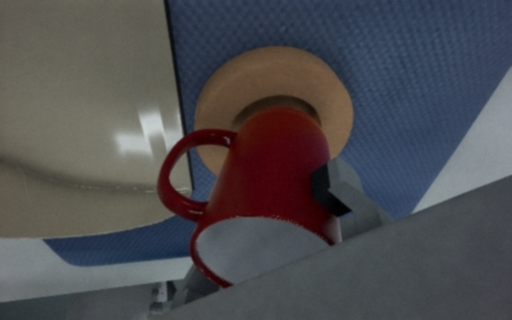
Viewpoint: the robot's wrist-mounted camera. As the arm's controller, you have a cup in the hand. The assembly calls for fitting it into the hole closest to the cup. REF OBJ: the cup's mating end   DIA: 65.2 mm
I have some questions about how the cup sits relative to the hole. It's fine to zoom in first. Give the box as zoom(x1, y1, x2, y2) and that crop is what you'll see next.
zoom(170, 0, 470, 300)
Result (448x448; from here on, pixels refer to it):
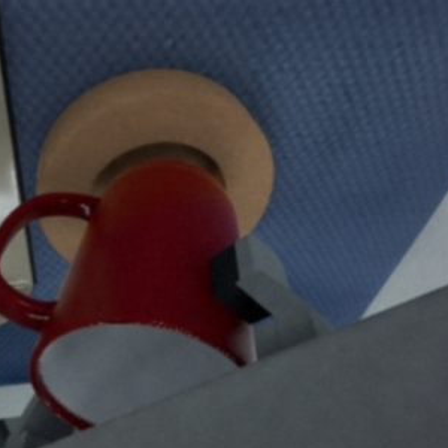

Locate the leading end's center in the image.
(166, 215)

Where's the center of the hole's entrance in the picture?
(157, 205)

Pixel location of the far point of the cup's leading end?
(177, 262)

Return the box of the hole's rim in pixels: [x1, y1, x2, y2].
[86, 142, 225, 254]

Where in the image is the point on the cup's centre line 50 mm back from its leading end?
(155, 289)

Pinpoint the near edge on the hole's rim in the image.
(139, 146)

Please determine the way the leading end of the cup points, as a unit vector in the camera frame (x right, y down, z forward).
[0.15, -0.62, 0.77]

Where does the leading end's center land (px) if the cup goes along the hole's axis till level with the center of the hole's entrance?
(162, 204)

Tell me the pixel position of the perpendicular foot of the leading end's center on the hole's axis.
(160, 216)

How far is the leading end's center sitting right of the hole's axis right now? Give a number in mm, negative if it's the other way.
2.8

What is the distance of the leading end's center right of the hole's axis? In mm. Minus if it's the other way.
2.8

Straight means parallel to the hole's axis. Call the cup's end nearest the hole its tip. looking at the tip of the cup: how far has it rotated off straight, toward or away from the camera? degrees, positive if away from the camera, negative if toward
+9°

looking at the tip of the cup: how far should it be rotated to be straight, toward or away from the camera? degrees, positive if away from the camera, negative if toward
-9°
